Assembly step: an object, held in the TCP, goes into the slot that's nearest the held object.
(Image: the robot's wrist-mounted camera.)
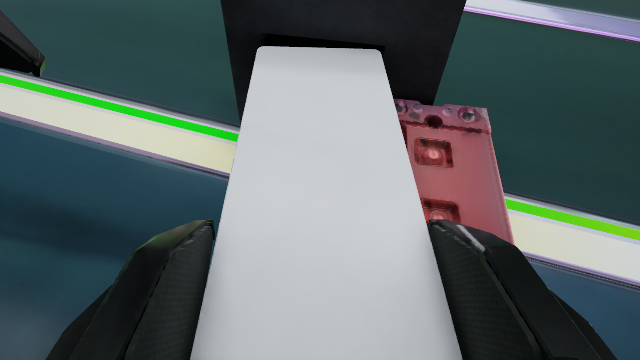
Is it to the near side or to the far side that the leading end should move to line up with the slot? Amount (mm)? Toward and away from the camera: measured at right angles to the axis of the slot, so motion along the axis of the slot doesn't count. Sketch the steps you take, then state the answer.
Leading end at (319, 52), slot at (321, 47)
Gap along the axis ≈ 6.0 mm
Pushed straight in, it lands at (320, 45)
Its miss has a component of 1.4 px to the near side
Scale that way ≈ 1.88 px/mm
Offset = 1.4 / 1.88 = 0.7 mm
Answer: Far side, 0.7 mm
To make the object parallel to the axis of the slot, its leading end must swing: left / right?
Right
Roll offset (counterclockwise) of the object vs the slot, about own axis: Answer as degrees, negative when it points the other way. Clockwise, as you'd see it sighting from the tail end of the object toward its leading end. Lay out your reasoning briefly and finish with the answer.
Across its leading end, its midline runs from (260, 50) to (377, 53)
Matched to the slot, that would run from (260, 50) to (377, 54)
So it's rolled about 0°
Answer: 0
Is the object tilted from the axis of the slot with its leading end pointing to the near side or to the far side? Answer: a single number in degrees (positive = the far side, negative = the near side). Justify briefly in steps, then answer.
Leading end at (319, 52)
50 mm back along its center line: (320, 114)
If it were straight, that would be at (301, 125)
The difference has a component of 13.6 px to the near side
At about 1.97 px/mm, that's 13.6 / 1.97 = 6.9 mm
Its tail end leans asin(6.9 / 50) = 8° that way, so its leading end points to the far side
Answer: 8
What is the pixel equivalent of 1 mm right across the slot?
2.1
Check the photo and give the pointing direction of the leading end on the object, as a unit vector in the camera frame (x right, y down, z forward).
[-0.01, -0.69, 0.72]
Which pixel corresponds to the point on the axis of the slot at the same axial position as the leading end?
(320, 54)
